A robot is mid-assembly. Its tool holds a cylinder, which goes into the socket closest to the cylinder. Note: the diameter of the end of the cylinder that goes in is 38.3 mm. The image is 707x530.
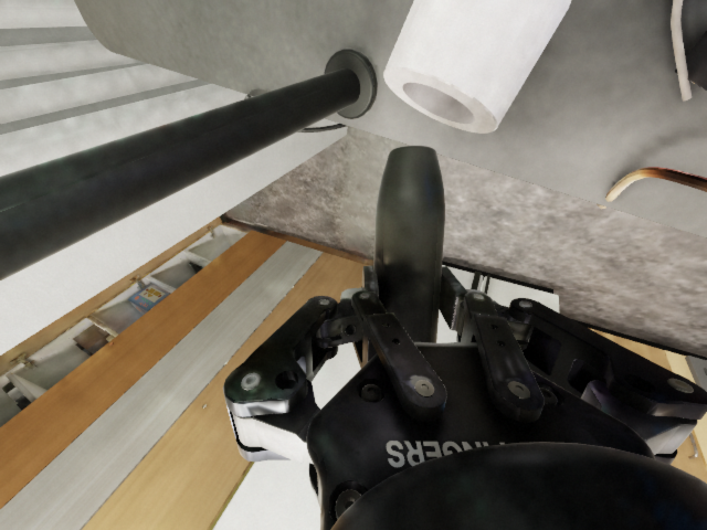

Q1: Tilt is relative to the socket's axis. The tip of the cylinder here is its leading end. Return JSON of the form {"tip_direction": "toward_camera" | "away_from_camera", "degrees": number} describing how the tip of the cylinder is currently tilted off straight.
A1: {"tip_direction": "away_from_camera", "degrees": 9}
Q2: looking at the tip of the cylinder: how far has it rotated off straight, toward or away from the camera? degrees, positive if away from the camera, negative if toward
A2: +9°
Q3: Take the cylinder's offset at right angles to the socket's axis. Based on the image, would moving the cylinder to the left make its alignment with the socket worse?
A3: Yes
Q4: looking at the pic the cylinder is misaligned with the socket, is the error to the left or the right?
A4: to the left
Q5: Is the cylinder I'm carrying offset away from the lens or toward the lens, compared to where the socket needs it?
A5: It's offset toward the lens.
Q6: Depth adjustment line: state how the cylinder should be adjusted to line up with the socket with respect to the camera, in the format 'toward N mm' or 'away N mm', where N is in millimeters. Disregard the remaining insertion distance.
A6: away 3.8 mm
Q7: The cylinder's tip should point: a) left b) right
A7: b
